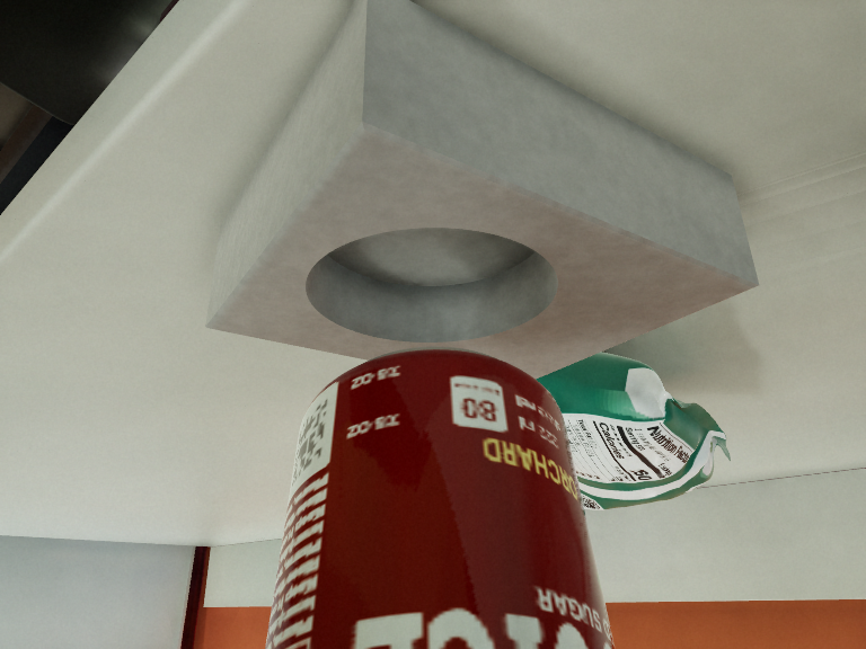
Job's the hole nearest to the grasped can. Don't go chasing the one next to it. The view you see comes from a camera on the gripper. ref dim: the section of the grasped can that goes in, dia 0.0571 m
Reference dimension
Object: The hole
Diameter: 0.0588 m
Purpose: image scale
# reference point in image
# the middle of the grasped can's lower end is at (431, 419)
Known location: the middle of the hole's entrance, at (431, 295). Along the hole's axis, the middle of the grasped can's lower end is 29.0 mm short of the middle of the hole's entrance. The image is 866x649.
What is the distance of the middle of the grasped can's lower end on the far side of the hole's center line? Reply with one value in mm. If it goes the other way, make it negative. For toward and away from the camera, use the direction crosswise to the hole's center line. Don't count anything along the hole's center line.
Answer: 4.1
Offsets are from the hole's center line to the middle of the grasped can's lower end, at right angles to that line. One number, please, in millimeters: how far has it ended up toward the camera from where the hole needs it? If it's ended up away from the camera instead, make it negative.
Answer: -4.1 mm
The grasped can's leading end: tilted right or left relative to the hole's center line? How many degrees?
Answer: left, 1 degree
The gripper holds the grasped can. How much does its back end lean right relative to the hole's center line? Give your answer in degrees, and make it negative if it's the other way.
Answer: 1
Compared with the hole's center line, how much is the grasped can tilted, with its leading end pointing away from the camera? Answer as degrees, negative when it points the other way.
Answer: 22
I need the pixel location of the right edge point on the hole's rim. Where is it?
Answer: (556, 293)
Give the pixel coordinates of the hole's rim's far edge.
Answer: (432, 342)
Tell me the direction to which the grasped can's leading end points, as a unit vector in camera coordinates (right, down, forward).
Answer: [-0.03, -0.69, 0.72]
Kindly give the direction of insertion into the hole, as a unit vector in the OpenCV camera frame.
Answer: [-0.01, -0.91, 0.40]
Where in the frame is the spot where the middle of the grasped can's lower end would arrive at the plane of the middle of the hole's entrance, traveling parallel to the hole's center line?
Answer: (430, 303)
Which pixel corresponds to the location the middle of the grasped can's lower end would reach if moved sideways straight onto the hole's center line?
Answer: (433, 414)
